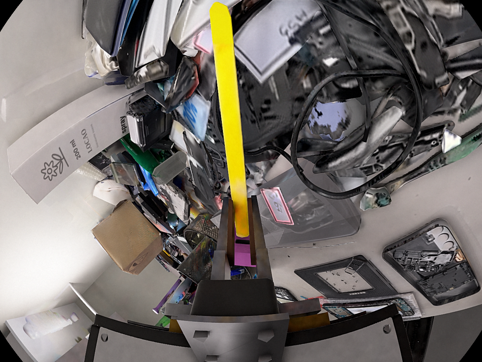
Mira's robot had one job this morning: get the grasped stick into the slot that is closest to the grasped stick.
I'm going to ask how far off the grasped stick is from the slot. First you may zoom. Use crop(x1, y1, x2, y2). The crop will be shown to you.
crop(210, 170, 310, 270)
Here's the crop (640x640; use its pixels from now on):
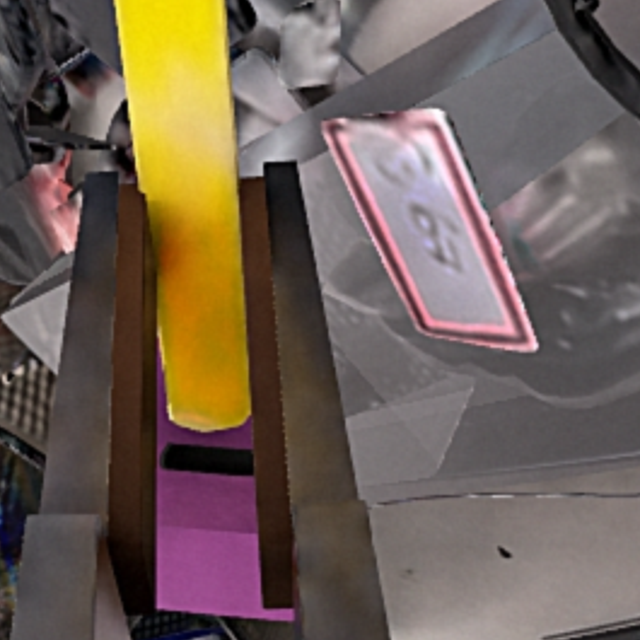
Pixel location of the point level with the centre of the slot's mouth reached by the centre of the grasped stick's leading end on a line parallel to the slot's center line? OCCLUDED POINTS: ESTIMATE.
(219, 473)
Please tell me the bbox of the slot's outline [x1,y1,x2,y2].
[164, 444, 264, 475]
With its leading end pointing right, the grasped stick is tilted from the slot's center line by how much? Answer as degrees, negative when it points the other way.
-1
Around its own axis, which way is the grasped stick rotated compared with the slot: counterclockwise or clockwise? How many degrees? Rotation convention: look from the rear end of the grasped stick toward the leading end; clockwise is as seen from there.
Counterclockwise, 8°
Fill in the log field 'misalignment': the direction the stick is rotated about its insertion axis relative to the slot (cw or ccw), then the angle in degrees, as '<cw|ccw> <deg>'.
ccw 8
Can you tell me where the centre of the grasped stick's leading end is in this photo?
(213, 429)
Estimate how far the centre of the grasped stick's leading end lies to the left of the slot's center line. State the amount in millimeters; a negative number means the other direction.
-0.4
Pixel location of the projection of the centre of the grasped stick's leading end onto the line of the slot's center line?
(208, 416)
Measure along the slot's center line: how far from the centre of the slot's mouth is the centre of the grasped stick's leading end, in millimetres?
12.0 mm
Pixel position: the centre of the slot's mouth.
(214, 460)
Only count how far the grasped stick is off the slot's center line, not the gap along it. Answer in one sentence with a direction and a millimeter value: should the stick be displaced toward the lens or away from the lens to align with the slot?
It should be displaced 2.3 mm away from the lens.
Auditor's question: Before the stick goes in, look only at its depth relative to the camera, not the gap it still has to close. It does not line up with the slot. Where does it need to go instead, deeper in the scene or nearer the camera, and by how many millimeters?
Deeper in the scene, 2.3 mm
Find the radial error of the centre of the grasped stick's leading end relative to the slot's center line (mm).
2.4 mm
